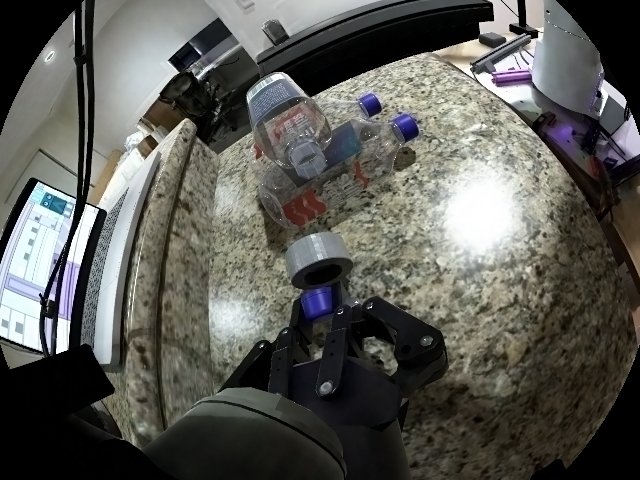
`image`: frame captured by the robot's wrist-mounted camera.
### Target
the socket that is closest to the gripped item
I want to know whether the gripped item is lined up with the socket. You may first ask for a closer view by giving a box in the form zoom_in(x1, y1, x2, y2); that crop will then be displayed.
zoom_in(260, 250, 360, 350)
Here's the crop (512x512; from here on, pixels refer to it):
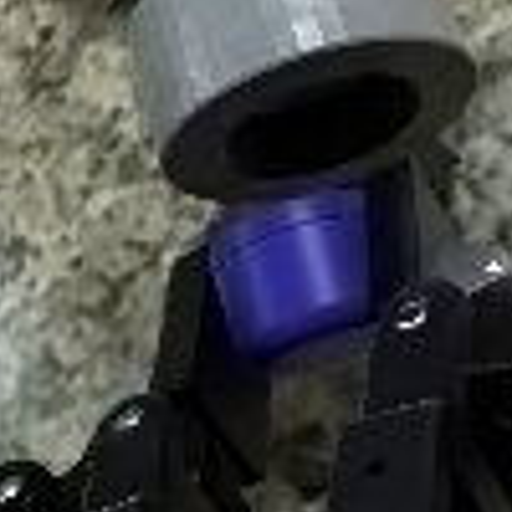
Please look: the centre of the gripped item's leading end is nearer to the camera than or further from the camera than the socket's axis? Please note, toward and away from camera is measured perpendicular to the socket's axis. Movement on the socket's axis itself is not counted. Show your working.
Leading end at (297, 231), socket at (323, 129)
Gap along the axis ≈ 10.1 mm
Pushed straight in, it lands at (280, 175)
Its miss has a component of 30.7 px further from the camera
Scale that way ≈ 2.5 px/mm
Offset = 30.7 / 2.5 = 12.3 mm
So: Further
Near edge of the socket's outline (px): (311, 84)
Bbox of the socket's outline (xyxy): [221, 73, 422, 179]
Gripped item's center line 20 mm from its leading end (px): (335, 347)
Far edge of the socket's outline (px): (333, 167)
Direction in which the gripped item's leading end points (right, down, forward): [-0.29, -0.79, 0.53]
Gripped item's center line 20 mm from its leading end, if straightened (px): (335, 347)
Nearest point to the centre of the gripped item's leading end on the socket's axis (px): (342, 187)
